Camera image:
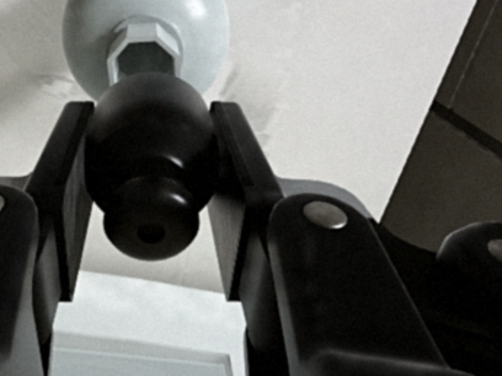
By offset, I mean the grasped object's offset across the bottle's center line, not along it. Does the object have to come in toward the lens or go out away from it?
in
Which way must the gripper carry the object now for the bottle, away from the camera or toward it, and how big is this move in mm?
Toward the camera, 3.0 mm.
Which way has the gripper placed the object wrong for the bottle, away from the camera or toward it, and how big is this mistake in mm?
Away from the camera, 3.0 mm.
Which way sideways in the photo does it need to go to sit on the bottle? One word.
left
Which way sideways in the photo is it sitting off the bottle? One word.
right
